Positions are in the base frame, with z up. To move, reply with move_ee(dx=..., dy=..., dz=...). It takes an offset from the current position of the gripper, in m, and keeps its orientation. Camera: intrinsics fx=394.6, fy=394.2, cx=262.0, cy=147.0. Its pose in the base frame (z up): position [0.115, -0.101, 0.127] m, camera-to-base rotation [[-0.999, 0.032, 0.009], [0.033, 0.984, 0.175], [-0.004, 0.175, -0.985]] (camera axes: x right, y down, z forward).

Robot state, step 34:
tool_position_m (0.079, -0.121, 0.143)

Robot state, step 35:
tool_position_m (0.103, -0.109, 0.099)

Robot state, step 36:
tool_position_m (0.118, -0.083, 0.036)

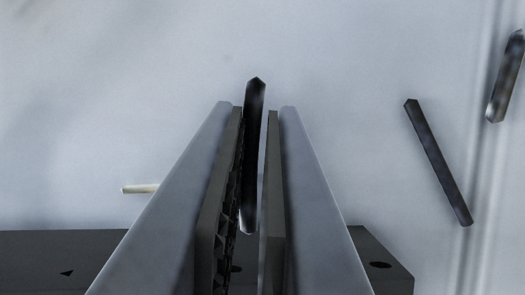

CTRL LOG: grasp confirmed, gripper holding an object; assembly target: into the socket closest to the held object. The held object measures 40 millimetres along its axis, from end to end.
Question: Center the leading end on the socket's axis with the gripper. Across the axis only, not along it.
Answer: move_ee(dx=0.004, dy=0.000, dz=0.000)
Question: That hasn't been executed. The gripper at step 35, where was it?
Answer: (0.103, -0.109, 0.099)
